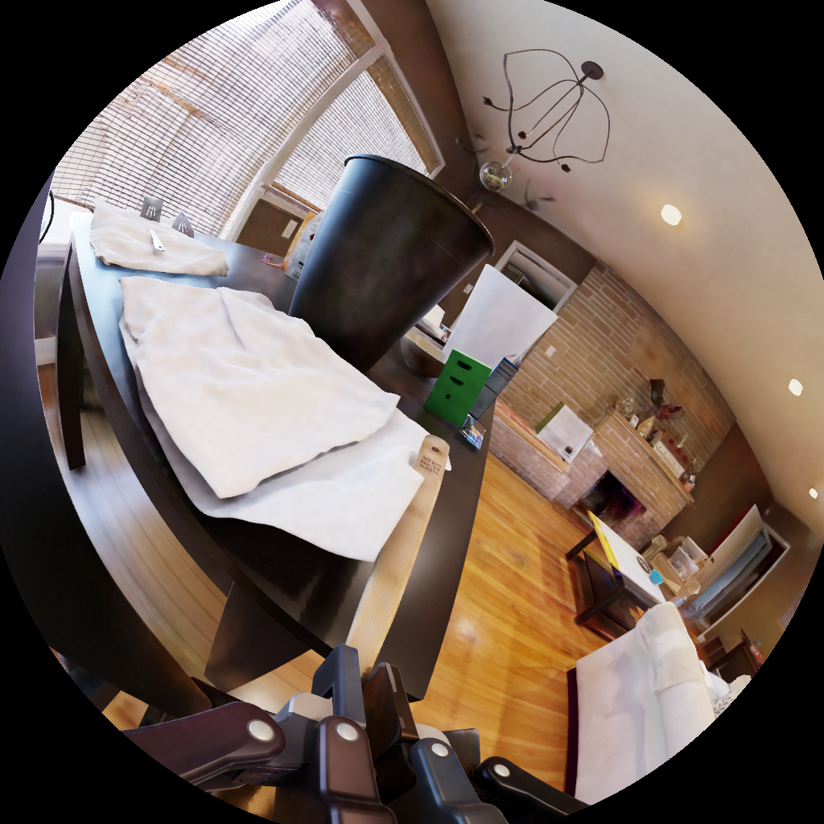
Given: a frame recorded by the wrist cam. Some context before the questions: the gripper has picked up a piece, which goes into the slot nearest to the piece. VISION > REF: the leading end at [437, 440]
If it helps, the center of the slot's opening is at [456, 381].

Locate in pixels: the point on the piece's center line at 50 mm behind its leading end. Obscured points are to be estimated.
[426, 474]
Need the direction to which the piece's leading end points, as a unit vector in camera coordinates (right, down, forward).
[0.22, -0.38, 0.90]
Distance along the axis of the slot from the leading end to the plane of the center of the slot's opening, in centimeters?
Hard to tell when looking along the axis: probably 21.00 to 25.90 cm. A side view would settle it.
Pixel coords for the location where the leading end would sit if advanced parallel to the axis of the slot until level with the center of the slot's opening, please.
[455, 384]
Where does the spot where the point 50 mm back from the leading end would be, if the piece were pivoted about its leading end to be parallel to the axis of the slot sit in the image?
[428, 467]
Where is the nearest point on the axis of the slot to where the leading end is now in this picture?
[438, 434]
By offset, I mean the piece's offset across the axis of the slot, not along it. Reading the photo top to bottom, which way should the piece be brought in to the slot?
Toward the top
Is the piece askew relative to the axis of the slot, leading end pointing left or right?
right
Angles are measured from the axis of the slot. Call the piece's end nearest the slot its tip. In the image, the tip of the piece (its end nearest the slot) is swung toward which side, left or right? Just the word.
right
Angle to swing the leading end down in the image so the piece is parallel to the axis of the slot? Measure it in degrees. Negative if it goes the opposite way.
6
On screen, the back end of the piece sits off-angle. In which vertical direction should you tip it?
Up
